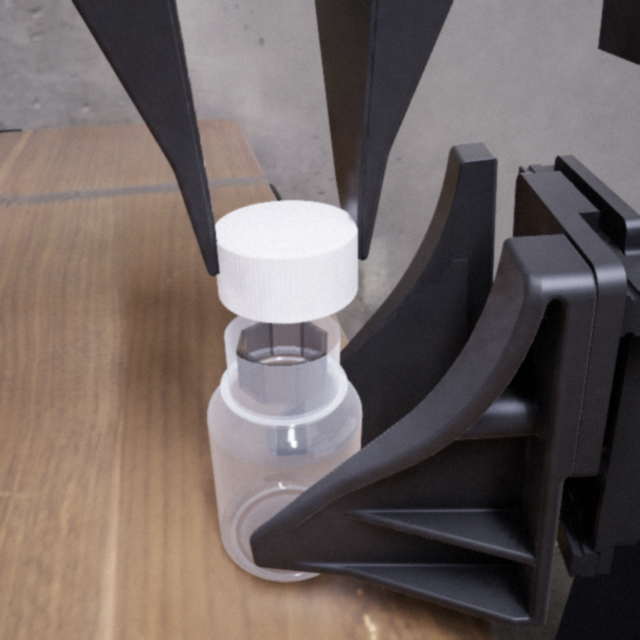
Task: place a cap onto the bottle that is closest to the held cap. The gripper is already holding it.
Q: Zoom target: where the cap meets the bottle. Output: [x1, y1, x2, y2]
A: [170, 180, 380, 390]
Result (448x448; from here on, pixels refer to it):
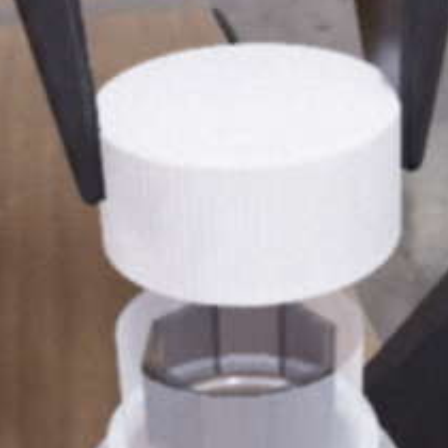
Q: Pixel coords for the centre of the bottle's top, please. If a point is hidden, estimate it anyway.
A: (240, 342)
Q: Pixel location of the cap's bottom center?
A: (252, 230)
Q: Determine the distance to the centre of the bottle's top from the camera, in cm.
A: 17.6 cm
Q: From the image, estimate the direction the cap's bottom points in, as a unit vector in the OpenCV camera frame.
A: [0.02, 0.86, 0.52]
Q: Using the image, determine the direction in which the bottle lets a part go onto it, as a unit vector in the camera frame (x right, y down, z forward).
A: [0.00, 0.86, 0.51]
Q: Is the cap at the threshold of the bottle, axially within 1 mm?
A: No
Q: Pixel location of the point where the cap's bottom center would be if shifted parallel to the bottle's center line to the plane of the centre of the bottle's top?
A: (255, 332)
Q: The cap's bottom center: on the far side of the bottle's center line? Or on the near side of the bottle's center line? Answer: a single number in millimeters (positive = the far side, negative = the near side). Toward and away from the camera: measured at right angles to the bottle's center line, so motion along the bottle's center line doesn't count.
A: 2.2
